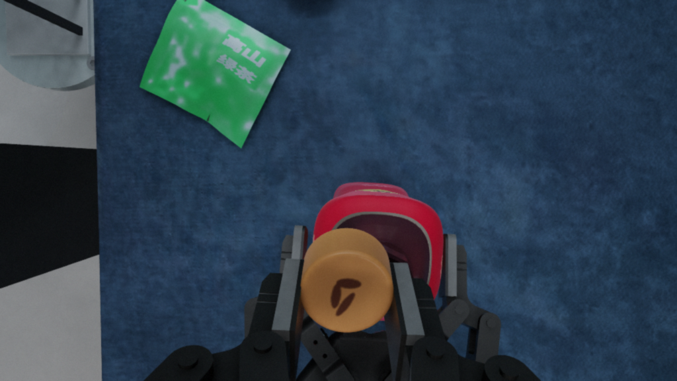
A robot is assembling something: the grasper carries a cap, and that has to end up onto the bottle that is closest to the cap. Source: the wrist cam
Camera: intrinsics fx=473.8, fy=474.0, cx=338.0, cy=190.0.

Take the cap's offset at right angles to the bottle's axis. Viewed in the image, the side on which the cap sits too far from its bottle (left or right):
Left
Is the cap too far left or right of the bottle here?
left
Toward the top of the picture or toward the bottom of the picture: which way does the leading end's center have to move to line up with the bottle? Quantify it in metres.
Down, 0.0086 m
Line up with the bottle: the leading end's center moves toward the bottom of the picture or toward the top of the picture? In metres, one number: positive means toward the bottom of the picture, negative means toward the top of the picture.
0.0086
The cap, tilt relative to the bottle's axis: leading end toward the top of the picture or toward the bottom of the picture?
Up
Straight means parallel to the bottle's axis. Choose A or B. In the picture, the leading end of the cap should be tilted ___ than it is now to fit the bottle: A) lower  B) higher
A
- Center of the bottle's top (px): (382, 284)
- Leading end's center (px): (346, 267)
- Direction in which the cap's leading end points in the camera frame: [0.01, -0.32, 0.95]
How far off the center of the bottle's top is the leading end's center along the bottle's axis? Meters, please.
Can't tell exactly when looking along the axis: probably 0.0070 to 0.0260 m. A look from the side would settle it.
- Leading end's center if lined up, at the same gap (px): (384, 291)
